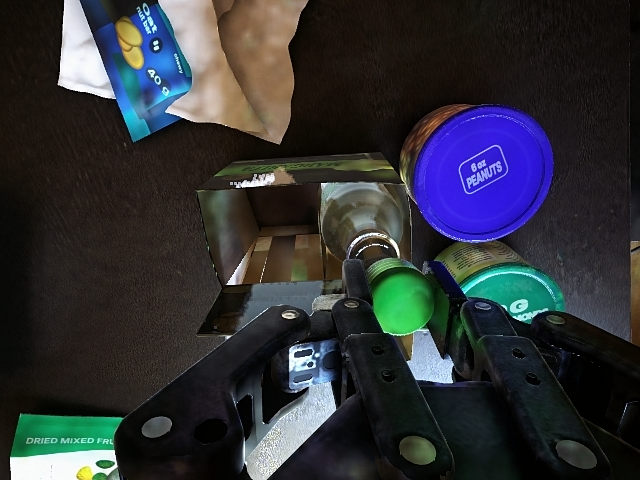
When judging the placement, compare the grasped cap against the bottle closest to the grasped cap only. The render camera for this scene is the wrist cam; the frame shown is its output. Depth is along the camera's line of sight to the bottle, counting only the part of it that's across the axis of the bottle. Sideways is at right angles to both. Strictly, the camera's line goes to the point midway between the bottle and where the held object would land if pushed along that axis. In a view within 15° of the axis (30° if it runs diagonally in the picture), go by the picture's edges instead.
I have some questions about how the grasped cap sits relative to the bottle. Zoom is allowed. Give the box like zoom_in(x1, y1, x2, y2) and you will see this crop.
zoom_in(300, 210, 430, 340)
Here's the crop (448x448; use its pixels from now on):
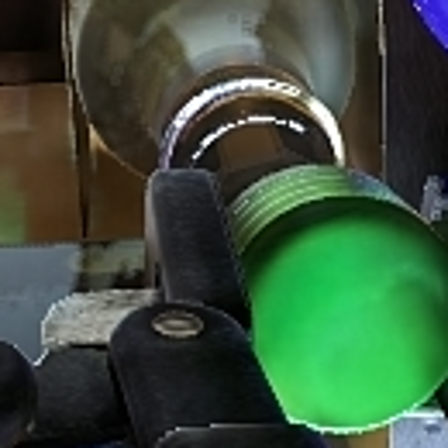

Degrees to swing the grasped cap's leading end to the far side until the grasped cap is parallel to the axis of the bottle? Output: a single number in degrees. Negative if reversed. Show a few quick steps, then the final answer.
Leading end at (315, 274)
10 mm back along its center line: (331, 296)
If it were straight, that would be at (331, 315)
The difference has a component of 16.9 px to the near side
At about 8.2 px/mm, that's 16.9 / 8.2 = 2.1 mm
Its back end leans asin(2.1 / 10) = 12° that way, so its leading end points to the far side
=> -12

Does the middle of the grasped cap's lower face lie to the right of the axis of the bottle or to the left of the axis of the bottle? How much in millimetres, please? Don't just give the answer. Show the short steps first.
Leading end at (315, 274), bottle at (271, 223)
Gap along the axis ≈ 16.4 mm
Pushed straight on, it lands at (292, 215)
Its miss has a component of 22.6 px right
Scale that way ≈ 8.04 px/mm
Offset = 22.6 / 8.04 = 2.8 mm
=> right, 2.8 mm
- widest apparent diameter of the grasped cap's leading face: 226 px
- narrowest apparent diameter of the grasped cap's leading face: 217 px
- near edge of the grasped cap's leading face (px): (276, 171)
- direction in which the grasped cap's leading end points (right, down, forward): [-0.01, -0.13, 0.99]
